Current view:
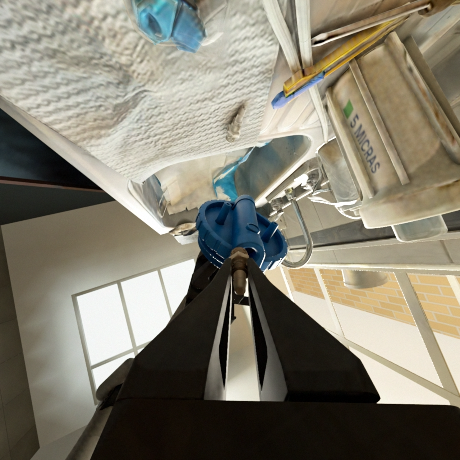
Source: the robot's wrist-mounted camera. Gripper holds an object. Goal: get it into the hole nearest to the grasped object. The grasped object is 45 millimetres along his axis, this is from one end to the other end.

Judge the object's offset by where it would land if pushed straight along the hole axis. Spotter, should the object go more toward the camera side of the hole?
No
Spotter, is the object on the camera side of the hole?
Yes
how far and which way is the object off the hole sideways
7.7 mm left
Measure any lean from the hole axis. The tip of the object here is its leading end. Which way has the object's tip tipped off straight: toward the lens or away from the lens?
Away from the lens, by 13.9°.
